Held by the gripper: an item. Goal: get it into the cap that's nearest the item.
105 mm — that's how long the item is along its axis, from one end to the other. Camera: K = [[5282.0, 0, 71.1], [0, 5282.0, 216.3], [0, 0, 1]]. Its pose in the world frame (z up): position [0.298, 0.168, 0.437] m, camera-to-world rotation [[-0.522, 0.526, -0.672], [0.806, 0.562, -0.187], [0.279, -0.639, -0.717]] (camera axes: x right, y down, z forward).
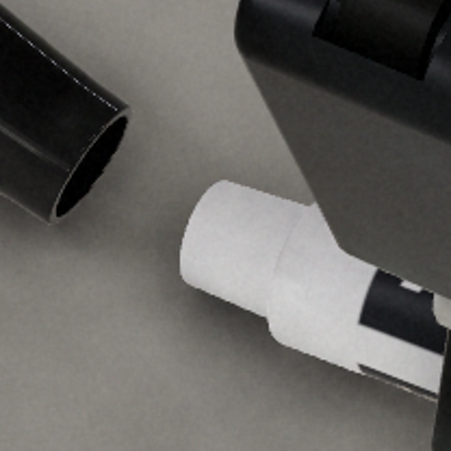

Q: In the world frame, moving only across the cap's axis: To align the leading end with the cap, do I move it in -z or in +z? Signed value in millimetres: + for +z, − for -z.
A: 2.7
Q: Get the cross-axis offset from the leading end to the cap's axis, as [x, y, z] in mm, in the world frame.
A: [4.4, 0.0, 2.7]
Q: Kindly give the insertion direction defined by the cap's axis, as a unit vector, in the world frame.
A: [0.00, -1.00, -0.01]
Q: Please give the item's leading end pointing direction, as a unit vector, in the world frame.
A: [-0.01, -0.94, -0.34]
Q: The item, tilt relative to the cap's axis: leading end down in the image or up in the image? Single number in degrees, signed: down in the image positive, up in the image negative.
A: 13
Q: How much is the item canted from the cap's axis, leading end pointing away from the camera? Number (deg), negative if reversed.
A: 15
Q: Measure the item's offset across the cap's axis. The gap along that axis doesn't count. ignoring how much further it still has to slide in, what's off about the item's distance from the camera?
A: it's too far
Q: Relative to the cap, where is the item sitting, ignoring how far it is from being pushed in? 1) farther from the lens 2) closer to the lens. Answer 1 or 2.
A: 1
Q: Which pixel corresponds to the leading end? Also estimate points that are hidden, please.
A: [208, 232]
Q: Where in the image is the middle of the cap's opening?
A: [91, 166]
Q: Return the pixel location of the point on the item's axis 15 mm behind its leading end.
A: [328, 277]
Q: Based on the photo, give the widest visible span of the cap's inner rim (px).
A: 122
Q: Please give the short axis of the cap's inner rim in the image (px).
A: 23
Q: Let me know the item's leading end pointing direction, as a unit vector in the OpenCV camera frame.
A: [-0.85, -0.32, 0.42]
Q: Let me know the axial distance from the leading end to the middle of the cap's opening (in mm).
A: 13.9
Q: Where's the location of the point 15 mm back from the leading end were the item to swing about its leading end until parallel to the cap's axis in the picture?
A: [321, 310]
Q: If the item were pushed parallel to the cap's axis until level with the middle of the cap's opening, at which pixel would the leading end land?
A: [105, 161]
